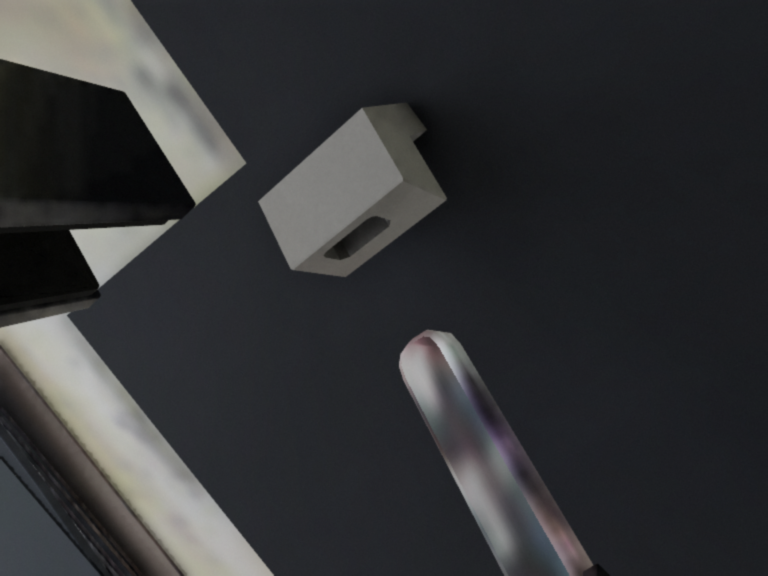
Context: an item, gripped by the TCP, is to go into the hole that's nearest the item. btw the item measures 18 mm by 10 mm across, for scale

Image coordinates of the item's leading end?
(419,339)
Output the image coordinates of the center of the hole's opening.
(357,239)
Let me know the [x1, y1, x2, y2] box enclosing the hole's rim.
[324, 216, 390, 260]
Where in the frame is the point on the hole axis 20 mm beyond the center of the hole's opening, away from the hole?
(387,295)
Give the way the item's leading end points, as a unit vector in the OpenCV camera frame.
[-0.41, -0.75, 0.52]
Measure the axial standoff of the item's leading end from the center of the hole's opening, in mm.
36 mm
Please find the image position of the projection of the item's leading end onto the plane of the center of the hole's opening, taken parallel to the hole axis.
(364,237)
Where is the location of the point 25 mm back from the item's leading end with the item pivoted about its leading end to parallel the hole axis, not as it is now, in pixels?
(462,419)
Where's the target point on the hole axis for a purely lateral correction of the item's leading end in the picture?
(412,342)
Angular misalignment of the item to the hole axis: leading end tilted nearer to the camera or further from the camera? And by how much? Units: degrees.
further, 13°
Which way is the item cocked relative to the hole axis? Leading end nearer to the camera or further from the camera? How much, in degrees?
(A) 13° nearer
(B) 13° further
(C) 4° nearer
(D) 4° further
B
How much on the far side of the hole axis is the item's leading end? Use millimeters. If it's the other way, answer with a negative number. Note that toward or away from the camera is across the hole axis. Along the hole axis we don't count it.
2
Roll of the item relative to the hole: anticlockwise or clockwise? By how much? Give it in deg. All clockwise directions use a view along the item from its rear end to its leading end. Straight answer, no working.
anticlockwise, 8°
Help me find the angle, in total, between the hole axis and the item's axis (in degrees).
13°
